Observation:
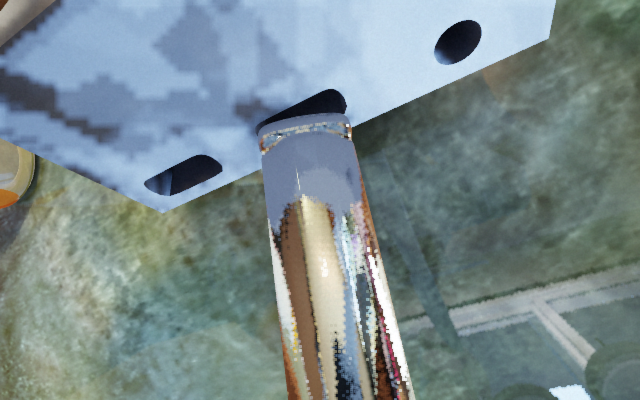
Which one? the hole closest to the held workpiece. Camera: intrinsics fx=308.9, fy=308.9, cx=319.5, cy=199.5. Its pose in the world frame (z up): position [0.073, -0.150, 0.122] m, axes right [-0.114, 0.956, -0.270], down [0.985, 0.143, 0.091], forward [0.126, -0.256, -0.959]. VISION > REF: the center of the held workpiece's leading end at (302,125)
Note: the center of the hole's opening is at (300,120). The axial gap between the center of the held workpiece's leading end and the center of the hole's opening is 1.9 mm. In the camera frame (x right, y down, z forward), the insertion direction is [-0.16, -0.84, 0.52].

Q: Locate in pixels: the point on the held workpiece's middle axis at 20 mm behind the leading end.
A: (315,197)
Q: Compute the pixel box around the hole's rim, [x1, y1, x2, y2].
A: [255, 88, 347, 146]
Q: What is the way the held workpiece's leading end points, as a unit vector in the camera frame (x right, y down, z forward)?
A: [-0.15, -0.83, 0.54]
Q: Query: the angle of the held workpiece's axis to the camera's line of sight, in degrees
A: 44
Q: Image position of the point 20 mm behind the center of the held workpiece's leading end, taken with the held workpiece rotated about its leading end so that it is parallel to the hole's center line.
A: (315,198)
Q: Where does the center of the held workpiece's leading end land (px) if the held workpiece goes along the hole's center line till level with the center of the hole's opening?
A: (301,119)
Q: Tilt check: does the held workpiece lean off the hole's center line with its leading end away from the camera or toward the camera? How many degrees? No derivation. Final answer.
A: 1° away
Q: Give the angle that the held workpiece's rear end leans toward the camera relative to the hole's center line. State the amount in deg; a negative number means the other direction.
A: +1
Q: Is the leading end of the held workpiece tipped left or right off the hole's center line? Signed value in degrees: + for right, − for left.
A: 0
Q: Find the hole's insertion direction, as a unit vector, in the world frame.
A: [-0.74, -0.40, -0.54]
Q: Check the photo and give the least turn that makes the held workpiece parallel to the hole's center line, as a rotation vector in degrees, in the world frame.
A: [0, 1, 0]
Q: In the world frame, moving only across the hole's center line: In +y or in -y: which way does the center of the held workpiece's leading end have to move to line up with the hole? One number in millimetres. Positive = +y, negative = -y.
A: -0.2
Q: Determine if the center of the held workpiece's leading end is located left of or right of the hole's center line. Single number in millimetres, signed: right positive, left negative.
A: +0.2
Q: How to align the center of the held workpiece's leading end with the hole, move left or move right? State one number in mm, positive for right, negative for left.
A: -0.2
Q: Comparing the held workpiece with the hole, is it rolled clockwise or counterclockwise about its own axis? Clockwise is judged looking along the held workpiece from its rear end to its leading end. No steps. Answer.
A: clockwise
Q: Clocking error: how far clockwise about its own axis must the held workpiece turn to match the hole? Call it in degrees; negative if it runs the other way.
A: -21
